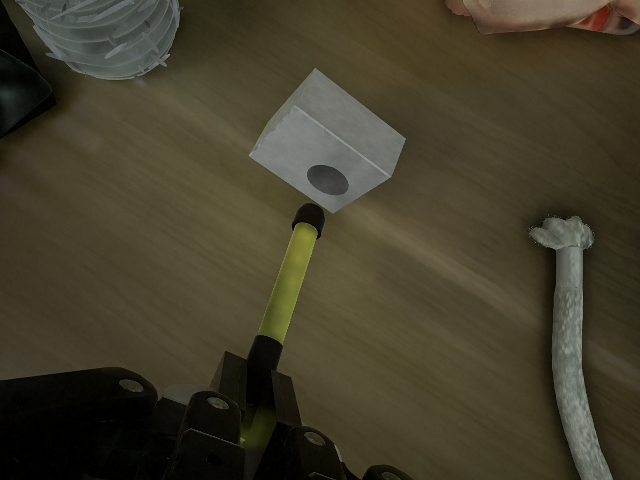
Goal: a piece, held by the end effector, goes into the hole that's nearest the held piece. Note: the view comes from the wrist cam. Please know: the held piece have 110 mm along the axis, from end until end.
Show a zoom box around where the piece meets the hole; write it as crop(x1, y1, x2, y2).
crop(240, 150, 440, 350)
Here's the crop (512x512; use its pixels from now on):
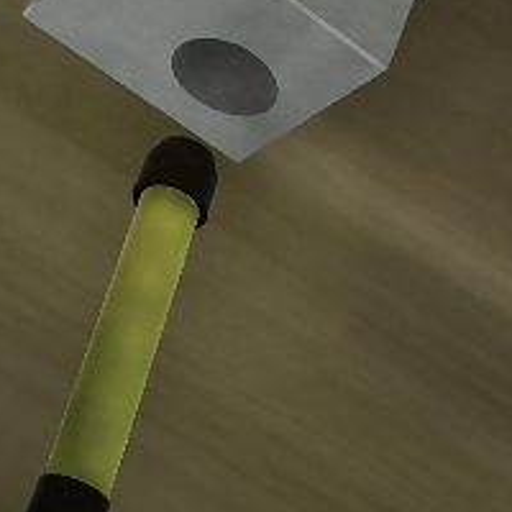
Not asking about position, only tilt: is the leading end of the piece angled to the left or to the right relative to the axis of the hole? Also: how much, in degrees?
0°
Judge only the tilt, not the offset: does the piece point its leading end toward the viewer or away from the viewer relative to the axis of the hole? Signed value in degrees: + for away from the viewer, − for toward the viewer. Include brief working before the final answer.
If it were straight, the piece would be seen about 59° from end-on
It's seen about 54° from end-on
Its tail end leans 59 - 54 = 5° toward the viewer, so its leading end points away from the viewer
Final answer: 5
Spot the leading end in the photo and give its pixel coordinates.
(186, 159)
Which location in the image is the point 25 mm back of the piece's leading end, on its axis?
(126, 294)
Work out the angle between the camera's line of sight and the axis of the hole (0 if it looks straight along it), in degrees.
55°
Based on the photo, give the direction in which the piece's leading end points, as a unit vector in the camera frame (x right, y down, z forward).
[0.32, -0.77, 0.55]
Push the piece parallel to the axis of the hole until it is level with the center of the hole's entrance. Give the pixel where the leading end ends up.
(228, 66)
